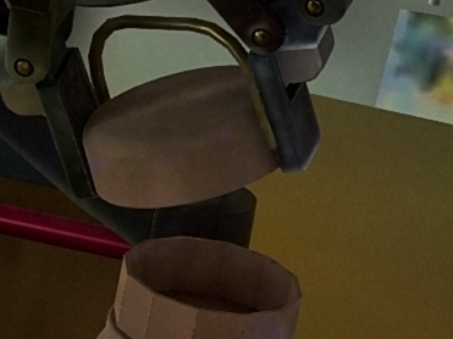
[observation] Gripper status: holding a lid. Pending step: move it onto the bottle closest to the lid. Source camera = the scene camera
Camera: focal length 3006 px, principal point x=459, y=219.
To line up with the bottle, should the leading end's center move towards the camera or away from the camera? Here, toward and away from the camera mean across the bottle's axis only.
Away
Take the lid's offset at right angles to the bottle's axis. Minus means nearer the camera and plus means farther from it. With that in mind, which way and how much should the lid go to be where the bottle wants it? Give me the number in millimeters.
+3 mm
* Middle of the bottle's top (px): x=213, y=275
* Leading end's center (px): x=197, y=164
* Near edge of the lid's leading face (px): x=189, y=204
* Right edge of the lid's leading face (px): x=299, y=144
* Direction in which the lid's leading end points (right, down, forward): [0.21, 0.90, 0.38]
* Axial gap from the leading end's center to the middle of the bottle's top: 34 mm
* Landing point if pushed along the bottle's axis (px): x=176, y=272
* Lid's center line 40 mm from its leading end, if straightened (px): x=223, y=35
